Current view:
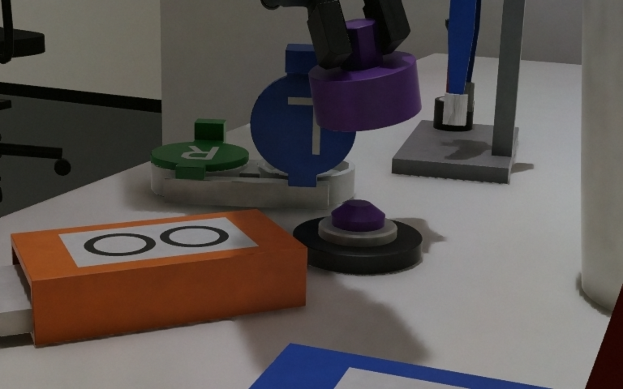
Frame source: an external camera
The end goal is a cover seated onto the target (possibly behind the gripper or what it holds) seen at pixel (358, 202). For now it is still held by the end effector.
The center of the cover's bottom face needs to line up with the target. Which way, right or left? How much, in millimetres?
Left, 2.2 mm
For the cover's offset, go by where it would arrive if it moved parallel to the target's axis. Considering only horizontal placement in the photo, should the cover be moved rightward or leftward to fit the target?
It should be moved leftward.
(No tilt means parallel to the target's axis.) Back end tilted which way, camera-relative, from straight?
Toward the camera.
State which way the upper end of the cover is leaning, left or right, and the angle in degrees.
Left, 10 degrees
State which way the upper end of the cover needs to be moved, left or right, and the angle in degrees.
Right, 10 degrees
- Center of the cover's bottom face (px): (368, 114)
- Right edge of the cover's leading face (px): (421, 107)
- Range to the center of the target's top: 35.4 cm
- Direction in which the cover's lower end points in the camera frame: [0.15, 0.92, 0.36]
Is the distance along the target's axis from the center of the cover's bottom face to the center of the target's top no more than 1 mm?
No
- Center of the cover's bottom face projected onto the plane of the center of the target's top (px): (364, 203)
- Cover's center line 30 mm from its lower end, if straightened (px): (372, 29)
